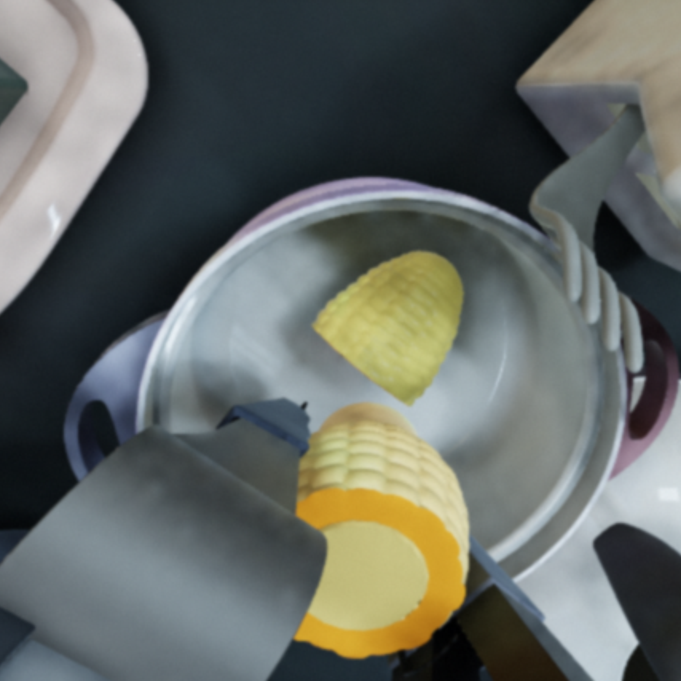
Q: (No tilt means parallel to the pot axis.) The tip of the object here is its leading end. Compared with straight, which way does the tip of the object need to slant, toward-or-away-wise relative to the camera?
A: Toward the camera
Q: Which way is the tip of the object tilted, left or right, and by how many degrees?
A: Right, 9 degrees
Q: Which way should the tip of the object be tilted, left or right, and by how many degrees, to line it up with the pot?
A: Left, 9 degrees
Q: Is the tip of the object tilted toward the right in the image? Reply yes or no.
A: yes
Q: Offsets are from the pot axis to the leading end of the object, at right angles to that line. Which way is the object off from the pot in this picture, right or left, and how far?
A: Left, 6 mm
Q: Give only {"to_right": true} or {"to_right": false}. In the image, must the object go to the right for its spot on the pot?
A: {"to_right": true}
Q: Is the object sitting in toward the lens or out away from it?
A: in
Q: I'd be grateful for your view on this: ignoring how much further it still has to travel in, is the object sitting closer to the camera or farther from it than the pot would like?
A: closer
